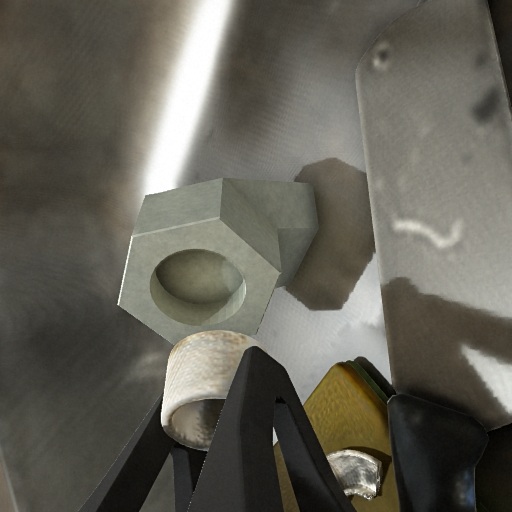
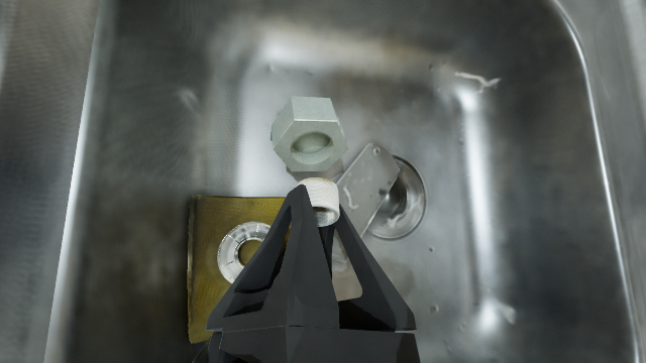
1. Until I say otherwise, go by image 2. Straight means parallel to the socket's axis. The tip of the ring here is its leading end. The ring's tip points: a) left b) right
b
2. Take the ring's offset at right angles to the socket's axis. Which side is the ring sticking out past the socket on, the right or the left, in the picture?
left
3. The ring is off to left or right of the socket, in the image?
Left
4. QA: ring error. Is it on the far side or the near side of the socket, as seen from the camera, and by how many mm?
Far side, 9 mm
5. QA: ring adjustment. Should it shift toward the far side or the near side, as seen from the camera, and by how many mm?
Near side, 9 mm
